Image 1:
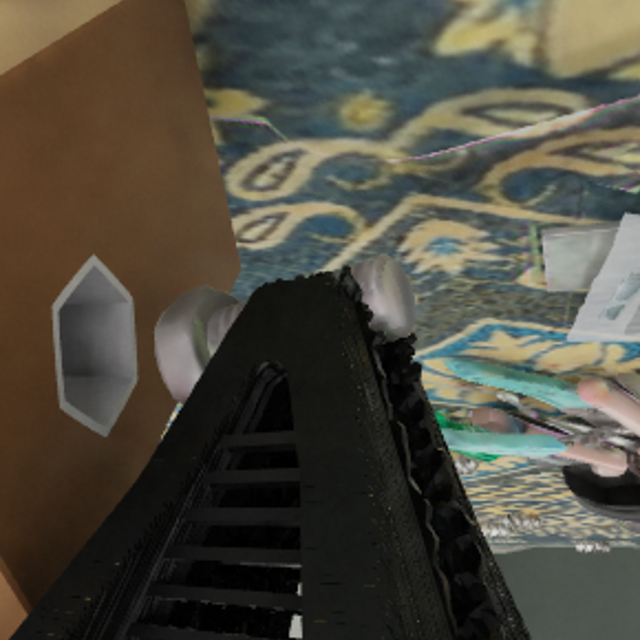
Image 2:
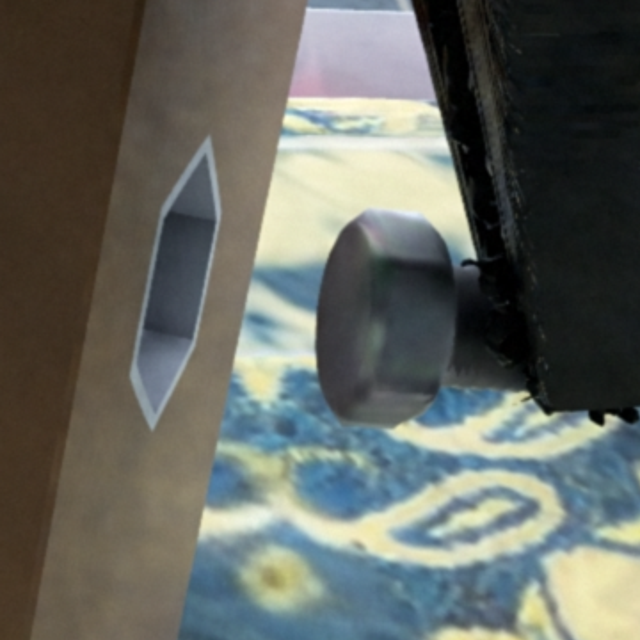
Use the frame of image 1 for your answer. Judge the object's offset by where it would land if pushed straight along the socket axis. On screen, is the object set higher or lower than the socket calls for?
lower
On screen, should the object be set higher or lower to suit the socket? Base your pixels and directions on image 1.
higher
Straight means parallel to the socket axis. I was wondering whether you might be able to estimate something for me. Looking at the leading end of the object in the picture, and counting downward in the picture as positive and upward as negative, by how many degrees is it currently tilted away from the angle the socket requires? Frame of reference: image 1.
+14°
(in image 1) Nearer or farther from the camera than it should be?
farther
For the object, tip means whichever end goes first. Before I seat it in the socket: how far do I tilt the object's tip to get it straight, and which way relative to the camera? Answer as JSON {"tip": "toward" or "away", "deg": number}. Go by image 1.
{"tip": "toward", "deg": 18}
